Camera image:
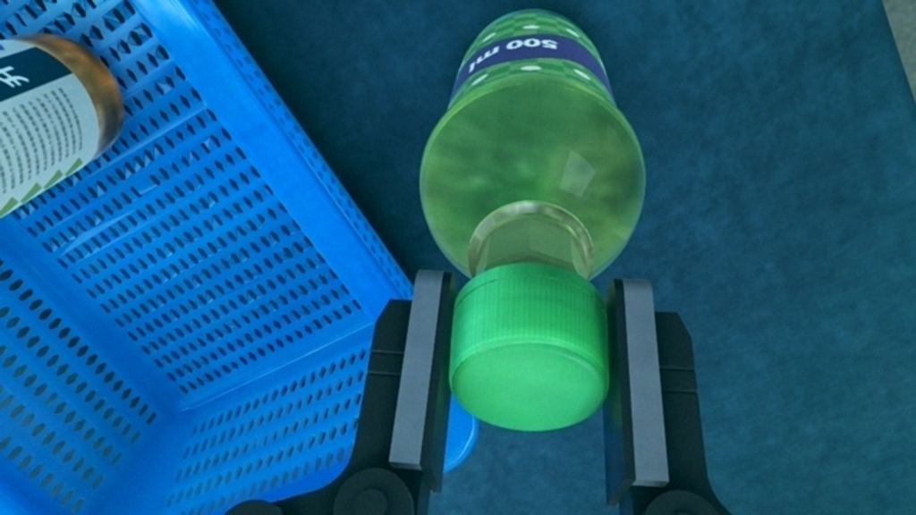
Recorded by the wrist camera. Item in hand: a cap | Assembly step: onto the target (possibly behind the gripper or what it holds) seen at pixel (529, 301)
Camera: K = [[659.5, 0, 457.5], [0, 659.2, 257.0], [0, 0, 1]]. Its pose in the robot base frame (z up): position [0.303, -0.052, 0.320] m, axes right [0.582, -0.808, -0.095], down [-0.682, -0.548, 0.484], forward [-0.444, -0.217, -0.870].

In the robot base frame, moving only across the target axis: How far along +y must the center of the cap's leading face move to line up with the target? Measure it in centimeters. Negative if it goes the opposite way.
-0.19

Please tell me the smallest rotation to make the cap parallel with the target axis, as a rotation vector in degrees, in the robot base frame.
[-9, 12, 0]

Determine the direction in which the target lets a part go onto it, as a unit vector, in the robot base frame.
[0.00, 0.00, -1.00]

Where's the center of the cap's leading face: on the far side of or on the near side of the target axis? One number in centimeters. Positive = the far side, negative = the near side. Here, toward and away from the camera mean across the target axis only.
-0.29

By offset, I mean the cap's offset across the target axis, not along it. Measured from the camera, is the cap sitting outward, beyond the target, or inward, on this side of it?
Inward

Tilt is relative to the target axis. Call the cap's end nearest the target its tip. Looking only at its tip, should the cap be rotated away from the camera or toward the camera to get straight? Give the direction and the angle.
Away from the camera, 15°

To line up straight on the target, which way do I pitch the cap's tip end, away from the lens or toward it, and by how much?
Away from the lens, 15°

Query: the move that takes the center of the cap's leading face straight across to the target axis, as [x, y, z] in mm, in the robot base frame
[-2.2, -1.9, 0.0]

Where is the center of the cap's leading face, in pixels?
(529, 315)

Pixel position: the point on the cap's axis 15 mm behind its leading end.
(528, 376)

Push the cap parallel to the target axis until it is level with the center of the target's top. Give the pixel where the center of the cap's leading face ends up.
(529, 290)

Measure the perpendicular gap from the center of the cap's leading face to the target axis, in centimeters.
0.29 cm
